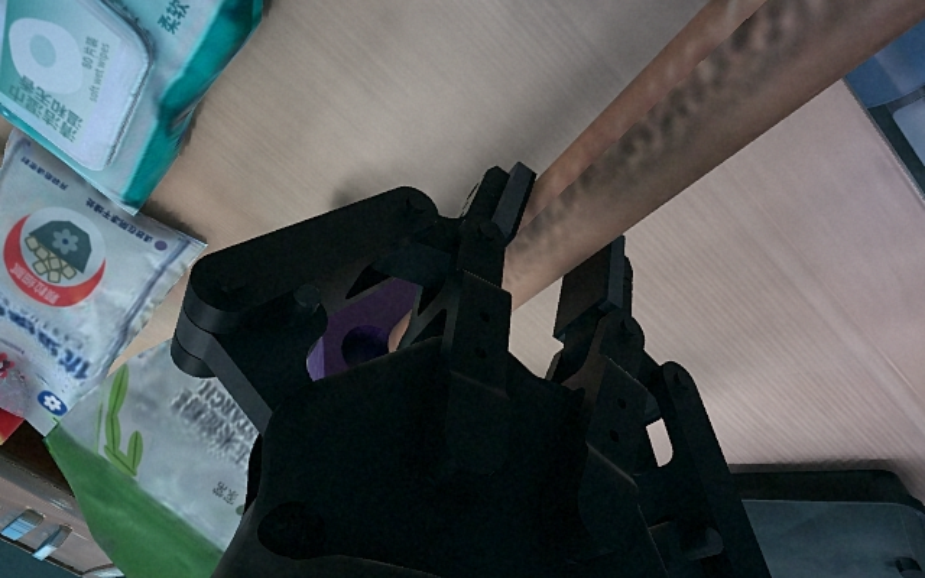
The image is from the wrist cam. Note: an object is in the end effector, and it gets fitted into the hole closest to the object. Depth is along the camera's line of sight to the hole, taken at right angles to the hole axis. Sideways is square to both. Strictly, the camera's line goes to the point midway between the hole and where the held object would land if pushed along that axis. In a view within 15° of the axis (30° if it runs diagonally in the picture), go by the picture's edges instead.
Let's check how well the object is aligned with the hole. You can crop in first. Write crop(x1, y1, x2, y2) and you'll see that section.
crop(290, 240, 500, 450)
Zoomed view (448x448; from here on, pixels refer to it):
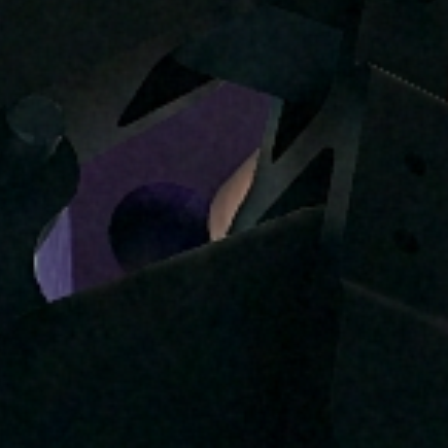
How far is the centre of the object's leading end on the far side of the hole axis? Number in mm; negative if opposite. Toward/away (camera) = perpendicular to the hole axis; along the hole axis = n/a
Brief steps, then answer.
Leading end at (264, 229), hole at (172, 238)
Gap along the axis ≈ 7.9 mm
Pushed straight in, it lands at (252, 244)
Its miss has a component of 43.9 px farther from the camera
Scale that way ≈ 3.56 px/mm
Offset = 43.9 / 3.56 = 12.3 mm
Answer: 12.3
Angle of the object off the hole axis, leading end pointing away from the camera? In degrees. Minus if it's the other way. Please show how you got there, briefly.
Leading end at (264, 229)
10 mm back along its center line: (280, 215)
If it were straight, that would be at (281, 208)
The difference has a component of 5.6 px closer to the camera
At about 3.51 px/mm, that's 5.6 / 3.51 = 1.6 mm
Its tail end leans asin(1.6 / 10) = 9° that way, so its leading end points farther from the camera
Answer: 9
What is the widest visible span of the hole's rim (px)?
129
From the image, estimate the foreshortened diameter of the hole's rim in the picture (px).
109
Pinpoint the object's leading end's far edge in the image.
(296, 186)
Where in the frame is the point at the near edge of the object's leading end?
(230, 273)
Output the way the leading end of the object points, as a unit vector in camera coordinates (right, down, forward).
[-0.43, 0.39, 0.81]
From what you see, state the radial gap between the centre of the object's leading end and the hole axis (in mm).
19.9
